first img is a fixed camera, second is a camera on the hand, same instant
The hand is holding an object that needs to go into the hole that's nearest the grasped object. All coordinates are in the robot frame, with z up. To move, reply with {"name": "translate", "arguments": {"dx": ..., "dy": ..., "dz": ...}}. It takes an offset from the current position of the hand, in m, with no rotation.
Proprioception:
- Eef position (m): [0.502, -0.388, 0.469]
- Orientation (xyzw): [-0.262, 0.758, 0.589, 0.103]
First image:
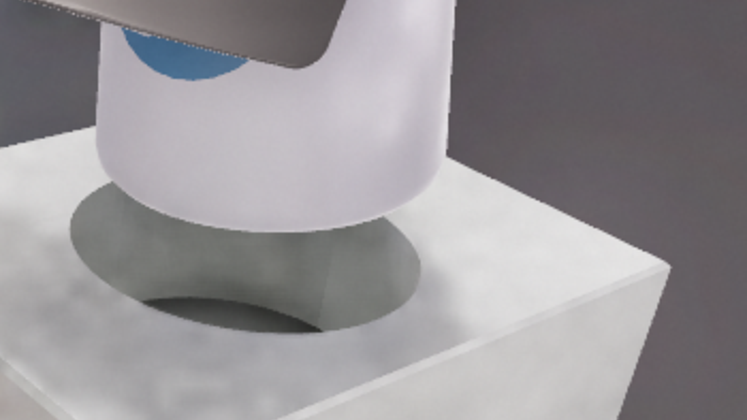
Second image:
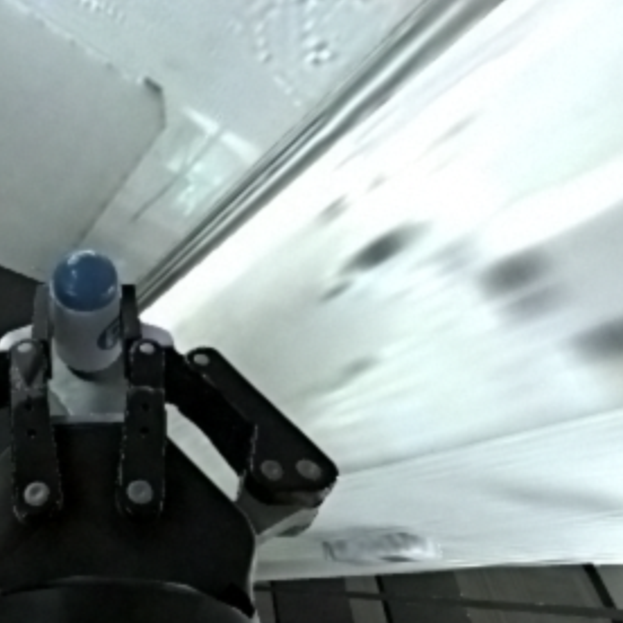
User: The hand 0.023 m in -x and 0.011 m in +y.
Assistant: {"name": "translate", "arguments": {"dx": -0.023, "dy": 0.011, "dz": 0.000}}
